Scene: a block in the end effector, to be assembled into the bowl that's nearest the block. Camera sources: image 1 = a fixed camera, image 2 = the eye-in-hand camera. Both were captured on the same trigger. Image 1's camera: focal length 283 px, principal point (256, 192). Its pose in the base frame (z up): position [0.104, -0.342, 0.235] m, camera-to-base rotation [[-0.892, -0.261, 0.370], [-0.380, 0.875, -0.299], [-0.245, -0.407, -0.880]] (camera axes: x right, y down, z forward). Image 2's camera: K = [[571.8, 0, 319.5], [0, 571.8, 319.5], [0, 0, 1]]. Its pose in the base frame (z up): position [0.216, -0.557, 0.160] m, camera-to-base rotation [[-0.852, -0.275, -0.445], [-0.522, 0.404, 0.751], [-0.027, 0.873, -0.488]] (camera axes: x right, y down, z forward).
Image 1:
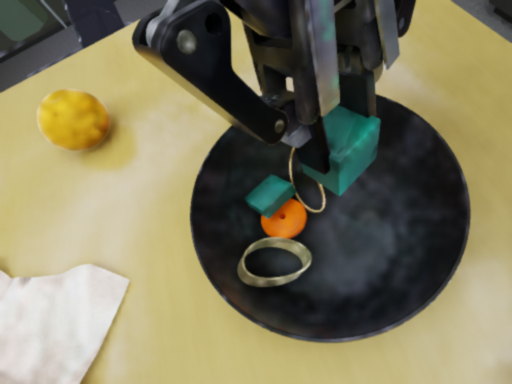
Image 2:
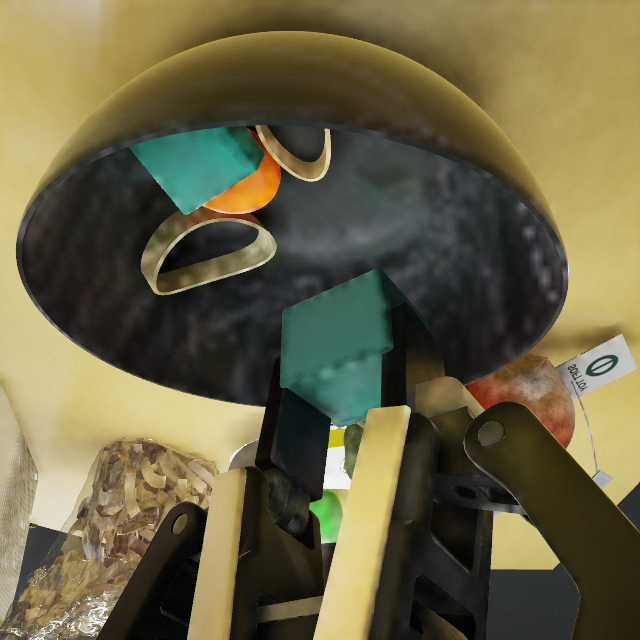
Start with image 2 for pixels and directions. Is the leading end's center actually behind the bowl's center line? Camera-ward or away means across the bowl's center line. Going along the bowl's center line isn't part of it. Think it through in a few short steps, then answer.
Image 2: leading end at (355, 314), bowl at (293, 319)
Image 1: leading end at (338, 165), bowl at (312, 192)
Let g be the gap along the axis, d the offset away from image 2's camera, and s the offset to the right in image 2
s ≈ 19.7 mm
In image 2 it looks -2.8 mm out along the axis: 0.87 g + 0.49 d - 0.03 s = -2.8
In image 1 it looks 14.0 mm out along the axis: 0.41 g - 0.91 d + 0.06 s = 14.0
Solving: g = 4.3 mm, d = -12.1 mm
So: no

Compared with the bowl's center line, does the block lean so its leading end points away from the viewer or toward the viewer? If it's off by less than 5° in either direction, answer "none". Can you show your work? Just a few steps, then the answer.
Leading end at (355, 314)
20 mm back along its center line: (355, 368)
If it were straight, that would be at (355, 373)
The difference has a component of 4.0 px toward the viewer
At about 1.42 px/mm, that's 4.0 / 1.42 = 2.8 mm
Its back end leans asin(2.8 / 20) = 8° that way, so its leading end points away from the viewer
So: away

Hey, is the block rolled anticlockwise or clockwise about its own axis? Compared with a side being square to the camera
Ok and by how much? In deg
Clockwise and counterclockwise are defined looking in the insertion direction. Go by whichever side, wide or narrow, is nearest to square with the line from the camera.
33° anticlockwise

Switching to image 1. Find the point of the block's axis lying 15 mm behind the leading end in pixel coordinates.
(337, 150)

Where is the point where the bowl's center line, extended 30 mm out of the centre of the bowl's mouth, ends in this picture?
(308, 169)

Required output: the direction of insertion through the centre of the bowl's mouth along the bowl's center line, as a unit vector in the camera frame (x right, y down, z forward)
[0.25, 0.41, 0.88]

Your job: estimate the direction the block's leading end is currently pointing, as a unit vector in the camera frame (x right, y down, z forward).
[0.27, 0.53, 0.81]

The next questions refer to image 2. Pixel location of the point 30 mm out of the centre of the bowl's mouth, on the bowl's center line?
(289, 404)

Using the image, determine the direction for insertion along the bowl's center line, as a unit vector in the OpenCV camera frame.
[0.03, -0.87, 0.49]

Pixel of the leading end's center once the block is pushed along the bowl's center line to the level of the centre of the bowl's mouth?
(355, 302)

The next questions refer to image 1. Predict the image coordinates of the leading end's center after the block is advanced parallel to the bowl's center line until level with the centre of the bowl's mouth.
(338, 168)
